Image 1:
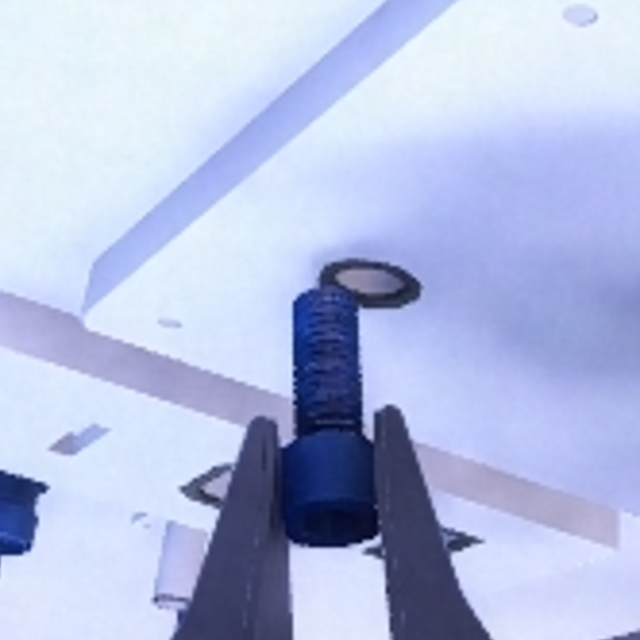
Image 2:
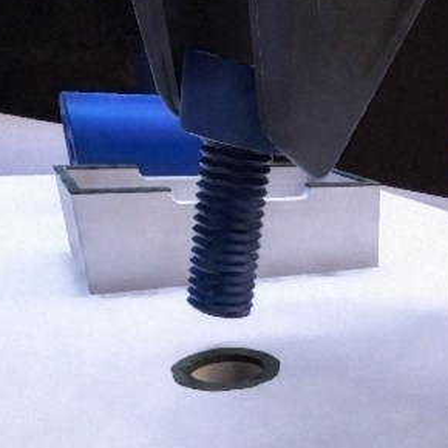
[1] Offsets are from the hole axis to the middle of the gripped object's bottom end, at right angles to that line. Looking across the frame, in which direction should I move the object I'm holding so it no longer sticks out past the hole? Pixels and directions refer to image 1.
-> To the right.
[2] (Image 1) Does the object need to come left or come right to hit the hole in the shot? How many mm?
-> Right, 5.1 mm
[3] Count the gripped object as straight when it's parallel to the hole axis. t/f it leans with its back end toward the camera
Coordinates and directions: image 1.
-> true
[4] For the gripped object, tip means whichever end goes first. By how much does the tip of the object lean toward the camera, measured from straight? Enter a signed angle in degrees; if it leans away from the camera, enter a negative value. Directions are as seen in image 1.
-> -7°
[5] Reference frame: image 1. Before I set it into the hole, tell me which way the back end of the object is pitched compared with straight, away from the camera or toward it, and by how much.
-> Toward the camera by 7°
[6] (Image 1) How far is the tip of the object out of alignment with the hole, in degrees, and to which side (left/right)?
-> 9 degrees, left
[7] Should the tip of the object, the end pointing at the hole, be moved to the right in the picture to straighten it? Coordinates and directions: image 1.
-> Yes
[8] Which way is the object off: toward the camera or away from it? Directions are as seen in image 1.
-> Toward the camera, 4.3 mm.
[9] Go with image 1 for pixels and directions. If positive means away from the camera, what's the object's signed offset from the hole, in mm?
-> -4.3 mm
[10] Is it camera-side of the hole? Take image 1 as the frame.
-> Yes.
